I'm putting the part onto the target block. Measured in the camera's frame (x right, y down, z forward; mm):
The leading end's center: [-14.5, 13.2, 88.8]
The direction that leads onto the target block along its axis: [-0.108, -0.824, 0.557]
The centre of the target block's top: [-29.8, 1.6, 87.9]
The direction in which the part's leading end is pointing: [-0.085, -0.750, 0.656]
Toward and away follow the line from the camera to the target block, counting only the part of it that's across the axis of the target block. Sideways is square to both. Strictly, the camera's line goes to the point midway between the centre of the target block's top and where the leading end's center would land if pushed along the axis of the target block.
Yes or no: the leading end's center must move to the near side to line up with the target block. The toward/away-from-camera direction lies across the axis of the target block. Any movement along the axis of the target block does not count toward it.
yes
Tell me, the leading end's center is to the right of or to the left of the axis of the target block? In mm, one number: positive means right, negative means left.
15.5
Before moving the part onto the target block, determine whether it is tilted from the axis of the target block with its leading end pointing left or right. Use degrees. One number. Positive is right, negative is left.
2.8
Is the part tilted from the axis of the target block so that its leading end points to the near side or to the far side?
far side
